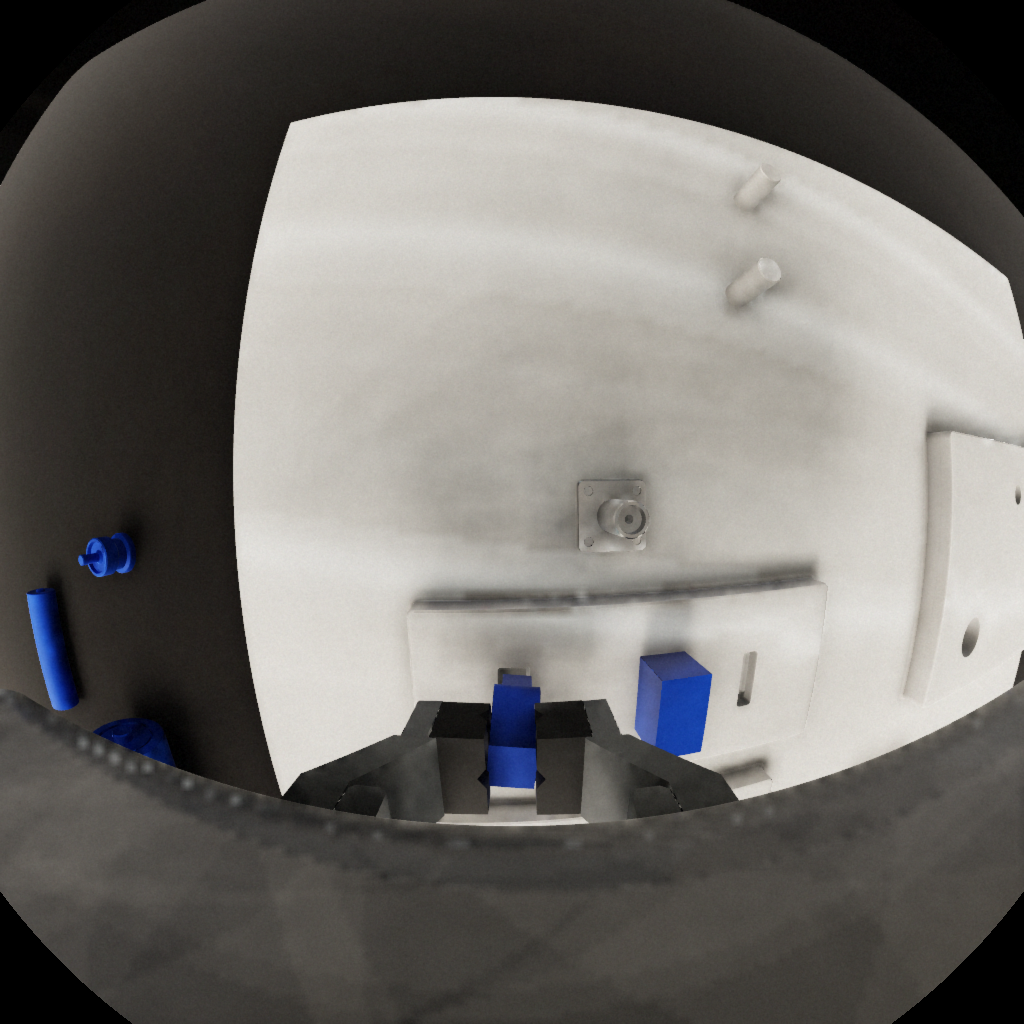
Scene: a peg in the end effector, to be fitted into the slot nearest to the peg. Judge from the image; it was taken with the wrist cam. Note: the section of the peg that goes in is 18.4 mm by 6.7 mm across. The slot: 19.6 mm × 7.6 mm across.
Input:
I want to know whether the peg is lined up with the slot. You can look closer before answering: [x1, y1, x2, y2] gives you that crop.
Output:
[410, 650, 570, 810]
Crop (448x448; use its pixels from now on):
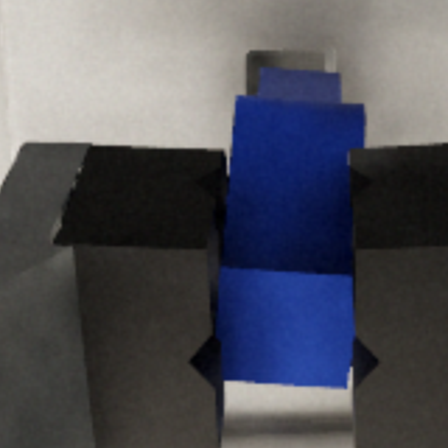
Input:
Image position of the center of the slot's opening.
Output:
(291, 149)
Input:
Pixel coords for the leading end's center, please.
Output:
(292, 166)
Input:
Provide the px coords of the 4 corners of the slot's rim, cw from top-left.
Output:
(244, 50), (334, 47), (336, 240), (251, 243)
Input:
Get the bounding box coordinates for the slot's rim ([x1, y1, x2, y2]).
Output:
[244, 47, 336, 243]
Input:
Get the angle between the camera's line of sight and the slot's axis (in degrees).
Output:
28
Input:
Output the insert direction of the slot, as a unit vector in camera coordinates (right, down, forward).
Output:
[-0.04, -0.04, 1.00]
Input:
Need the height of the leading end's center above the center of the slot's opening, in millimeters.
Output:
2.9
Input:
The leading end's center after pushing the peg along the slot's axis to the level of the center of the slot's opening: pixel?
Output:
(290, 151)
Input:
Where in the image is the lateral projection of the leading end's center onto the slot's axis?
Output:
(293, 164)
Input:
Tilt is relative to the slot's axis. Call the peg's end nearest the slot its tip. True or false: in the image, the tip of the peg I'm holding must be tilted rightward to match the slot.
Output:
False
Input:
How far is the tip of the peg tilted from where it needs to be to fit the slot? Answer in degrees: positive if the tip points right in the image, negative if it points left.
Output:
+4°
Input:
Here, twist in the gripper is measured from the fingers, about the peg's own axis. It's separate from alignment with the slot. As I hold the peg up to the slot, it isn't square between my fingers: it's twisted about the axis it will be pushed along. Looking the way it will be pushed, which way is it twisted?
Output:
Clockwise
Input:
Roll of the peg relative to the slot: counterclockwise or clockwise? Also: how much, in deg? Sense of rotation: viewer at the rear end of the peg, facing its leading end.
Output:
5° clockwise
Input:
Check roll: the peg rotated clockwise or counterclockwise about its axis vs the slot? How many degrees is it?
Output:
5° clockwise
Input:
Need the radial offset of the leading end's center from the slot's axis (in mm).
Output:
0.2
